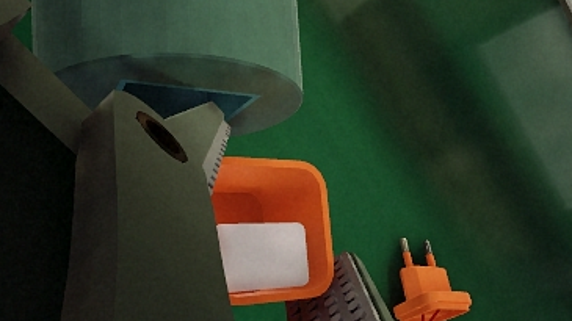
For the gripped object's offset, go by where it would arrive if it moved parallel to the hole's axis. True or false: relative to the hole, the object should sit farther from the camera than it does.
True

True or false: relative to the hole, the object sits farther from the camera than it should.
False

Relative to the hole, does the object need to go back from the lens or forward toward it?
Back from the lens, 13.7 mm.

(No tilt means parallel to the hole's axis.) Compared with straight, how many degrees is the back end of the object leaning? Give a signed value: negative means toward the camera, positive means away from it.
-2.0°

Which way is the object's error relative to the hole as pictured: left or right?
Right
